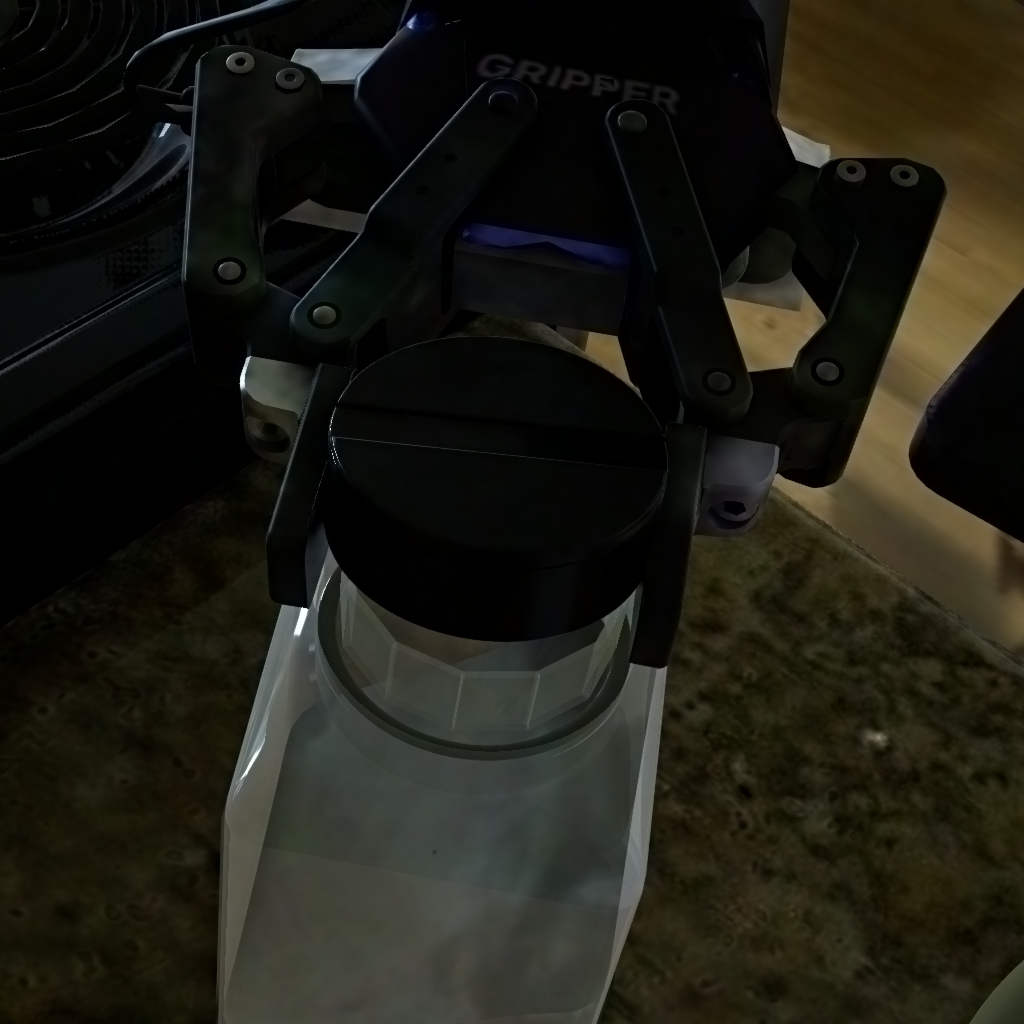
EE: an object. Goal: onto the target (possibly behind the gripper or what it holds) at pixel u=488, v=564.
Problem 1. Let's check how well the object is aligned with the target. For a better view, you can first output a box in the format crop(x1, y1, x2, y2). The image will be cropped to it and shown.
crop(230, 190, 820, 780)
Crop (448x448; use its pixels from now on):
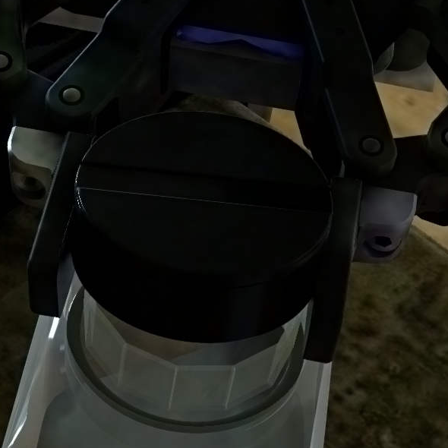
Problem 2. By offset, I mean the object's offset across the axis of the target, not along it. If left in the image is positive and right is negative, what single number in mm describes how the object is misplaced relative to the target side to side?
+1.1 mm
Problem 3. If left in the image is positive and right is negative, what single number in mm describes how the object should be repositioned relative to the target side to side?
-1.1 mm
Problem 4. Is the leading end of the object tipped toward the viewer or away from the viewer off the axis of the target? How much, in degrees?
6° toward
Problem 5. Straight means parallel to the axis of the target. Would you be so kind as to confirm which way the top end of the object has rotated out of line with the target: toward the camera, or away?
Away
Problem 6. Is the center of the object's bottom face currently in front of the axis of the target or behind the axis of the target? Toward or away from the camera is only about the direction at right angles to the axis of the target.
behind
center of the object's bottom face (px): (196, 254)
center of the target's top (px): (195, 284)
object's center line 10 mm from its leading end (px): (201, 220)
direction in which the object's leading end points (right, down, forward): [-0.11, 0.74, 0.66]
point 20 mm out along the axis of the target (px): (207, 223)
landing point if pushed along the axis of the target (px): (193, 270)
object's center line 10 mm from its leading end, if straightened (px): (201, 224)
